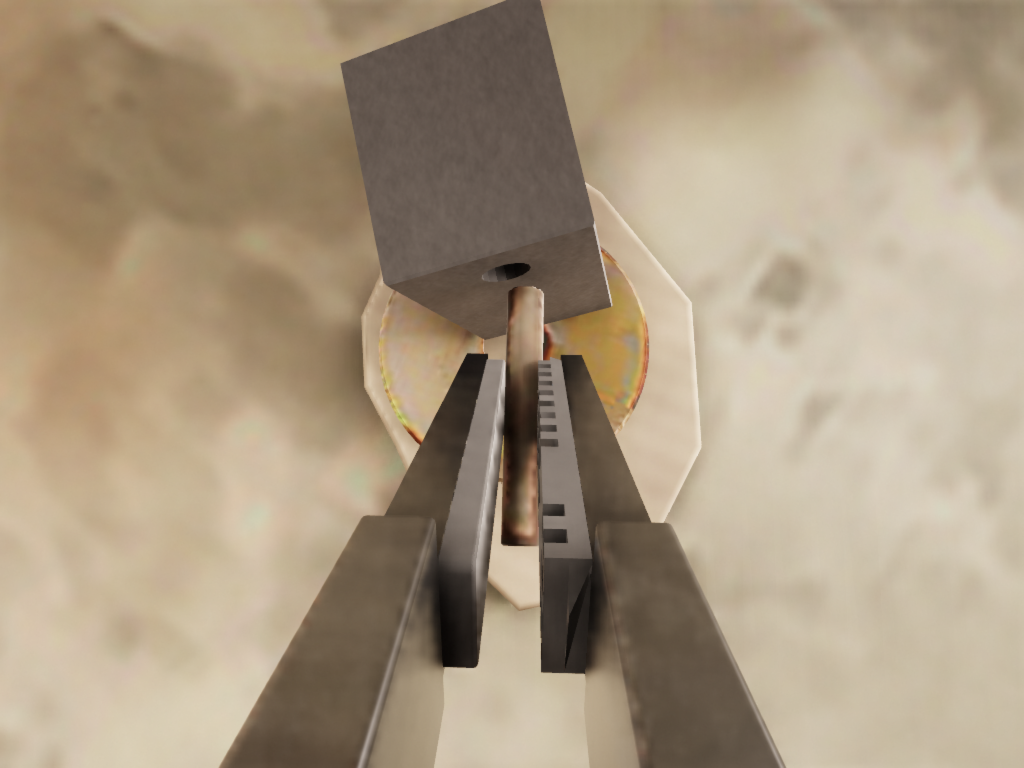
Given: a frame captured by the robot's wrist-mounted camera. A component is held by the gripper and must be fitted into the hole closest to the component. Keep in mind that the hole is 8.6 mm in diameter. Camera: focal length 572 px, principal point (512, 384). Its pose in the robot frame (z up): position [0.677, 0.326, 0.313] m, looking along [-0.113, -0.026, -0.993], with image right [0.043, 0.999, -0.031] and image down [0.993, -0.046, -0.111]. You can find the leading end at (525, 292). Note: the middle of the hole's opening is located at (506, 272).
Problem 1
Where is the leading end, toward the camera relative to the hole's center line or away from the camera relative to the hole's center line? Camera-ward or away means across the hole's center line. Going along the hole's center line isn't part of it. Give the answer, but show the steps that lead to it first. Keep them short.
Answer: Leading end at (525, 292), hole at (506, 272)
Gap along the axis ≈ 3.4 mm
Pushed straight in, it lands at (521, 274)
Its miss has a component of 5.3 px away from the camera
Scale that way ≈ 1.72 px/mm
Offset = 5.3 / 1.72 = 3.1 mm
Answer: away

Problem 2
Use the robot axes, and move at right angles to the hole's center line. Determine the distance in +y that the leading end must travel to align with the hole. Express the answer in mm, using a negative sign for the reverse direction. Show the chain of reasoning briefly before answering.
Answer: Move right ≈ -2.6 mm, along [-0.17, 0.98, 0.04]
Move away from the camera ≈ -3.1 mm, along [-0.01, 0.04, -1.00]
y: -2.6 × 0.98 + -3.1 × 0.04 = -2.7 mm
Answer: -2.7

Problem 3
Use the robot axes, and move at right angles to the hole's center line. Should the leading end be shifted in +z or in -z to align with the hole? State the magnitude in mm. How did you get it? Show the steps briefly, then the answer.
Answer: Move right ≈ -2.6 mm, along [-0.17, 0.98, 0.04]
Move away from the camera ≈ -3.1 mm, along [-0.01, 0.04, -1.00]
z: -2.6 × 0.04 + -3.1 × -1.0 = 3.0 mm
Answer: +z, 3.0 mm

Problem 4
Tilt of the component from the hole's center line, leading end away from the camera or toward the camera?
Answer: away

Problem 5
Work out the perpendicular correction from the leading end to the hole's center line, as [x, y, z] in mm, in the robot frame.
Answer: [0.5, -2.6, 3.0]

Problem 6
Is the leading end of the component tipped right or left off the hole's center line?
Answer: right

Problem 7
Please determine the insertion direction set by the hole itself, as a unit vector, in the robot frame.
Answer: [-0.99, -0.17, 0.00]
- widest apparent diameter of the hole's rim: 50 px
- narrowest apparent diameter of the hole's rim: 15 px
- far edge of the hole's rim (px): (508, 279)
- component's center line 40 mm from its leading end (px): (521, 524)
